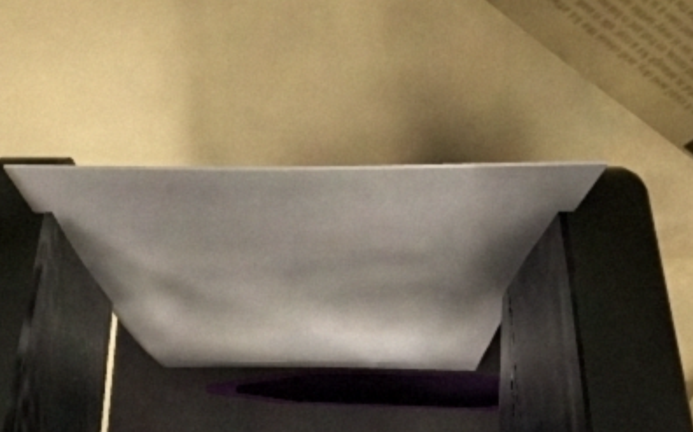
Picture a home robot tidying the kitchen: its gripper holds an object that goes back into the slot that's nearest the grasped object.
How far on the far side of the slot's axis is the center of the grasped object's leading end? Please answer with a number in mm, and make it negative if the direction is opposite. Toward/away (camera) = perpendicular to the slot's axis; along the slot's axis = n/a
1
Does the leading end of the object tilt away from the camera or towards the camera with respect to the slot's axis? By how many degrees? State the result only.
away, 6°
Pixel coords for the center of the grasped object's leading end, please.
(316, 367)
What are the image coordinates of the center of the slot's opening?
(394, 389)
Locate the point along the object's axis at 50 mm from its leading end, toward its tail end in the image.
(290, 217)
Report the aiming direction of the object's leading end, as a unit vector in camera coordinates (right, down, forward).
[0.13, 0.34, 0.93]
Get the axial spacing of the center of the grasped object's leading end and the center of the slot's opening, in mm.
2 mm
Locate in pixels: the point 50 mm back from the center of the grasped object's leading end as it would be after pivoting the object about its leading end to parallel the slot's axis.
(320, 159)
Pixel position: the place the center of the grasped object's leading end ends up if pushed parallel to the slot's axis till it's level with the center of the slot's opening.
(316, 371)
